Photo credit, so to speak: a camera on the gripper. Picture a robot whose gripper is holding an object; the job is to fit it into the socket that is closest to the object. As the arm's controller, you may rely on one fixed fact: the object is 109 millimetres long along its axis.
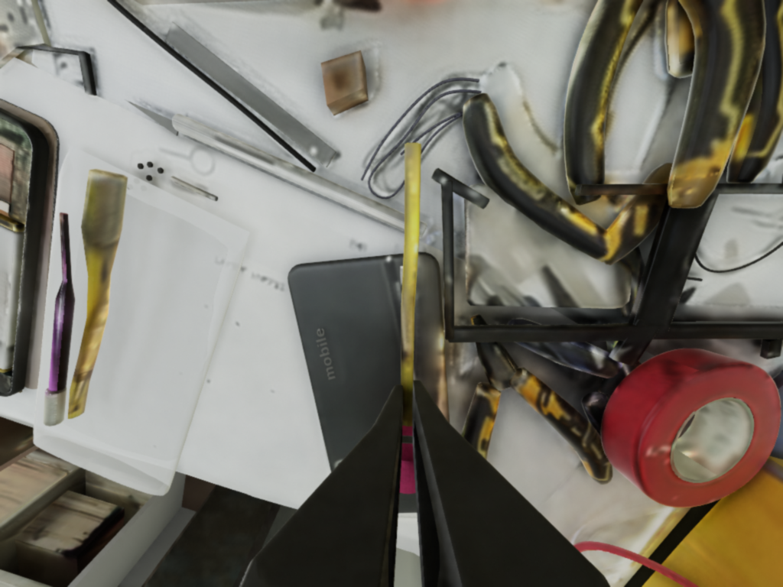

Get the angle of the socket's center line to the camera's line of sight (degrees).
45
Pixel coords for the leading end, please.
(407, 424)
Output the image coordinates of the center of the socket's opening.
(407, 439)
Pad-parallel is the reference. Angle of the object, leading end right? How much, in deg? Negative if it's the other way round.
0
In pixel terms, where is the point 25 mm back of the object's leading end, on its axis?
(408, 375)
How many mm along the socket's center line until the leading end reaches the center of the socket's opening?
8 mm
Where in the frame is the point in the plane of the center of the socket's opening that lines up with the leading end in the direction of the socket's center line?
(406, 439)
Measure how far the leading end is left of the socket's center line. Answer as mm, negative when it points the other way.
0
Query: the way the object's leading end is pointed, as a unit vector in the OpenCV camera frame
[0.00, 0.95, 0.31]
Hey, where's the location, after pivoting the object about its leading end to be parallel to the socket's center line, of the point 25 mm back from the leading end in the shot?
(408, 374)
